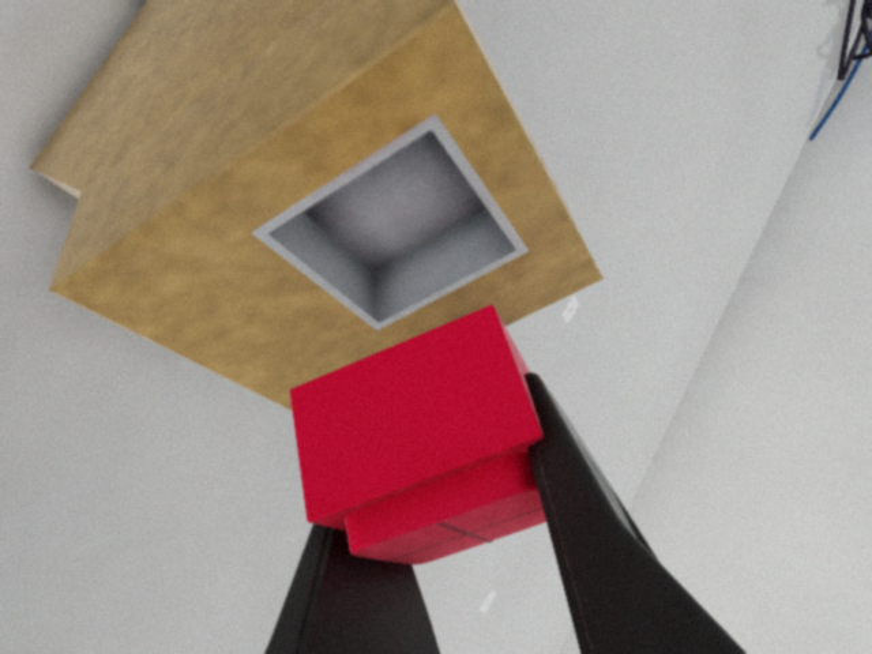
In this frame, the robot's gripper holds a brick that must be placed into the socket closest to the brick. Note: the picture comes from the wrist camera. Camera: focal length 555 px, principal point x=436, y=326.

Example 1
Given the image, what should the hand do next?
Swing the brick's rear end 4.2° left and 6.2° toward the camera, pivoting on its leading end. Turn it 9.1° counterclockwise, as seen from its rear end. Move the brick 0.7 cm toward the camera. Then guide it straight in.
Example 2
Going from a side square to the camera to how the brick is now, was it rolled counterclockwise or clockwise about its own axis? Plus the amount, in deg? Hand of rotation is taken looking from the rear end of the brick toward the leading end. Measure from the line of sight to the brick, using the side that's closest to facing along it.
counterclockwise, 14.3°
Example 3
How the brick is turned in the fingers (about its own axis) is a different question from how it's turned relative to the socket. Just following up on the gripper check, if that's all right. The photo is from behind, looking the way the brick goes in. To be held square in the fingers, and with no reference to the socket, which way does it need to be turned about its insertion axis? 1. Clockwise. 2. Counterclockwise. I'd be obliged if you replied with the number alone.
2
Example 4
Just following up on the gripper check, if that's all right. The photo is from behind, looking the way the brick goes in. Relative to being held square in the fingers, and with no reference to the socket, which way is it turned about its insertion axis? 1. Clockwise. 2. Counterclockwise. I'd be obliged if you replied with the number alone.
1
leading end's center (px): x=426, y=385
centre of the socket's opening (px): x=400, y=242
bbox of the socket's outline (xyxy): [267, 129, 516, 323]
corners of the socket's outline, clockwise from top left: x=267, y=233, x=431, y=129, x=516, y=250, x=379, y=323
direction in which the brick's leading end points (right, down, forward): [-0.25, -0.82, 0.51]
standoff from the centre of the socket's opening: 2.6 cm
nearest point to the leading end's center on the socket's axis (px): x=423, y=360
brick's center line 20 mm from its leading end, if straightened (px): x=449, y=504
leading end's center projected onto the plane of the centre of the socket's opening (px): x=404, y=270
